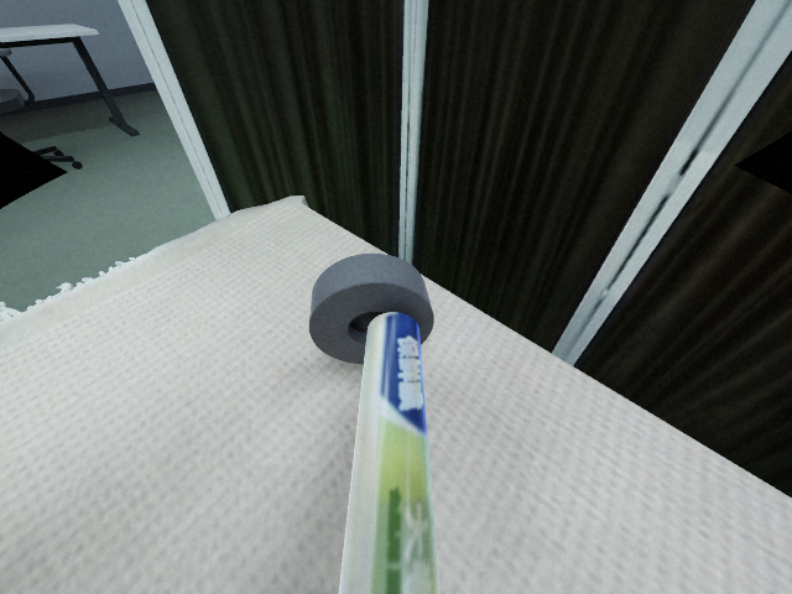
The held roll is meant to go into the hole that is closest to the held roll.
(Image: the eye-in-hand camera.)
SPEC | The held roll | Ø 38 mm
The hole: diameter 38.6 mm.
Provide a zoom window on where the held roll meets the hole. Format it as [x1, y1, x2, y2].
[260, 230, 570, 540]
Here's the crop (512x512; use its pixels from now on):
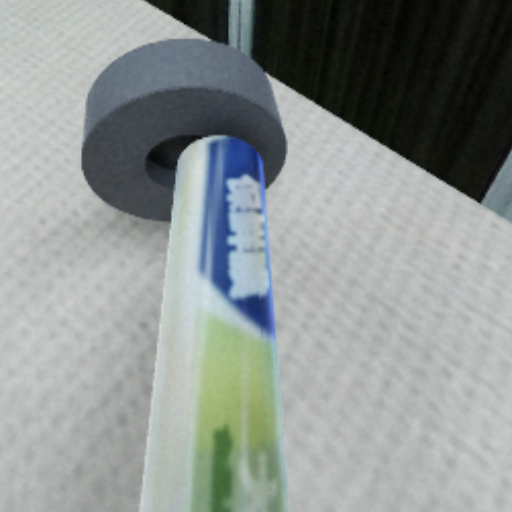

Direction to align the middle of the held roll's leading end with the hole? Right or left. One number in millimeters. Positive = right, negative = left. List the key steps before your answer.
Leading end at (220, 166), hole at (186, 163)
Gap along the axis ≈ 9.1 mm
Pushed straight in, it lands at (217, 151)
Its miss has a component of 32.5 px right
Scale that way ≈ 2.17 px/mm
Offset = 32.5 / 2.17 = 15.0 mm
Answer: -15.0

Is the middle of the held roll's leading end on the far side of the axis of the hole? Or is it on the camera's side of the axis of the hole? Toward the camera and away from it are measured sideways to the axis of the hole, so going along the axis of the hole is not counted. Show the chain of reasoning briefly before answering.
Leading end at (220, 166), hole at (186, 163)
Gap along the axis ≈ 9.1 mm
Pushed straight in, it lands at (217, 151)
Its miss has a component of 8.4 px towards the camera
Scale that way ≈ 1.42 px/mm
Offset = 8.4 / 1.42 = 5.9 mm
Answer: camera's side

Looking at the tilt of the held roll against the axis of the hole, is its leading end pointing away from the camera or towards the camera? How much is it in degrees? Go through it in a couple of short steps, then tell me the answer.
Leading end at (220, 166)
50 mm back along its center line: (218, 258)
If it were straight, that would be at (235, 267)
The difference has a component of 9.6 px towards the camera
At about 1.36 px/mm, that's 9.6 / 1.36 = 7.1 mm
Its back end leans asin(7.1 / 50) = 8° that way, so its leading end points away from the camera
Answer: 8° away

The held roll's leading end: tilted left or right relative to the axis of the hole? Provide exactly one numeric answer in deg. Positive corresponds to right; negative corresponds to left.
7

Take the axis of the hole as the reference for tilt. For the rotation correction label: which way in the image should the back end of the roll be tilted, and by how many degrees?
Right, 7°
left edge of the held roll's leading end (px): (178, 168)
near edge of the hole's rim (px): (182, 135)
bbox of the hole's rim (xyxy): [144, 134, 227, 189]
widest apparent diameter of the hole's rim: 83 px
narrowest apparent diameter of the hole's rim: 54 px
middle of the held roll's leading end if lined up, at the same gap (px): (188, 179)
